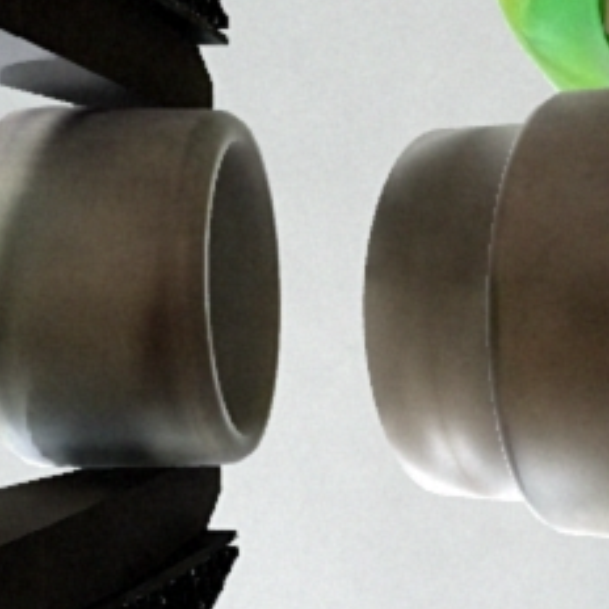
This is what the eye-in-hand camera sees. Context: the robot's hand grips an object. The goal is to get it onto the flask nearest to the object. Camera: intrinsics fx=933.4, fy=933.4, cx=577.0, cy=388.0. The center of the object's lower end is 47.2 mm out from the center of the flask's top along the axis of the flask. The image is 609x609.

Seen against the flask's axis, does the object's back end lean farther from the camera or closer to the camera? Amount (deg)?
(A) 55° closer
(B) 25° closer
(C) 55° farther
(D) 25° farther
B

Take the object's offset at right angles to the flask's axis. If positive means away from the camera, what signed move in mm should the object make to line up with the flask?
-12.9 mm

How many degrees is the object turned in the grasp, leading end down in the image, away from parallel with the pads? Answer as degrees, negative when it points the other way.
-1

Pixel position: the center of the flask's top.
(455,314)

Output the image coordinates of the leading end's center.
(248,290)

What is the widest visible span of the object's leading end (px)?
348

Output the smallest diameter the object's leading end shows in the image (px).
82

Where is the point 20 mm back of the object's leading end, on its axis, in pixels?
(131,289)

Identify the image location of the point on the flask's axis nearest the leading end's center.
(198,314)

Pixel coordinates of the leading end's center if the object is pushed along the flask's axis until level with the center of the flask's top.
(490,288)
